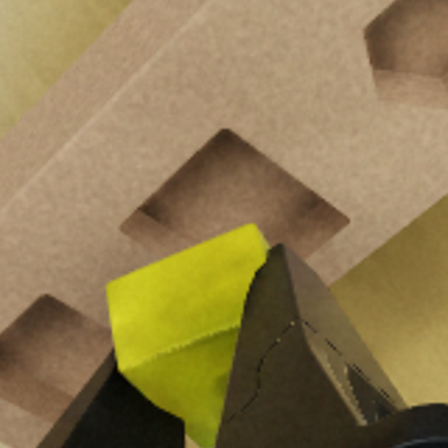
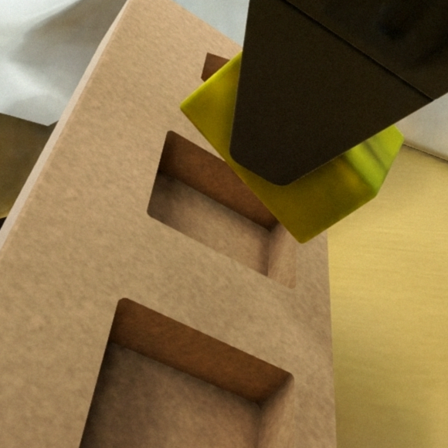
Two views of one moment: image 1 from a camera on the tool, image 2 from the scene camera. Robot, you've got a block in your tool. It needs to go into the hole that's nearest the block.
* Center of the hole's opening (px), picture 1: (234, 224)
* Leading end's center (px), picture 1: (216, 299)
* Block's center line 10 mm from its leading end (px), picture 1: (225, 348)
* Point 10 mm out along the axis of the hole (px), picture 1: (242, 260)
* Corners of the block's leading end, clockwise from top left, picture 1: (100, 280), (253, 218), (322, 318), (184, 369)
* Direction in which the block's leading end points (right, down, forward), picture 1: [-0.11, -0.75, 0.65]
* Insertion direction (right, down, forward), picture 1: [-0.07, -0.65, 0.76]
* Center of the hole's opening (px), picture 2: (229, 207)
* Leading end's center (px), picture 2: (266, 149)
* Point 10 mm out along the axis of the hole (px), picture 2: (257, 175)
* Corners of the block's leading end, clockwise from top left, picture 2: (172, 106), (237, 63), (341, 183), (300, 248)
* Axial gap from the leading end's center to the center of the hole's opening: 18.8 mm
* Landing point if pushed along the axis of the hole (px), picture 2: (212, 212)
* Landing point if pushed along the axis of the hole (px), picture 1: (203, 229)

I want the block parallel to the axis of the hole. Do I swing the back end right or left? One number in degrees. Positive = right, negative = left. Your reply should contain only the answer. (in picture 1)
0

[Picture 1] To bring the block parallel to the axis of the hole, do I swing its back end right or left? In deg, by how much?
0°

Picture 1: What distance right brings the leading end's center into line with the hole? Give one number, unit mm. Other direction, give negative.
+5.8

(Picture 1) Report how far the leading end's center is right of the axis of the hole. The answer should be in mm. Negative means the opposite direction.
-5.8

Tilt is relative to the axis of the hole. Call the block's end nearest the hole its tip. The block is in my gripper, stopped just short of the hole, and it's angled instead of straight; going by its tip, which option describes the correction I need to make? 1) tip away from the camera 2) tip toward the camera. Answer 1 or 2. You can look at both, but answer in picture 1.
1

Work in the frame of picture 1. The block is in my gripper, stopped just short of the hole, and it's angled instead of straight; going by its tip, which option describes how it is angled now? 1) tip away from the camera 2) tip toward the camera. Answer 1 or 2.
2

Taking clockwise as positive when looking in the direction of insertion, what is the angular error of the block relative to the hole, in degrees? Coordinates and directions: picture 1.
20°

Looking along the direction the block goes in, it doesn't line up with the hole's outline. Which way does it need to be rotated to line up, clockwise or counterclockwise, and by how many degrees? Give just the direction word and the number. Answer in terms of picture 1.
counterclockwise 20
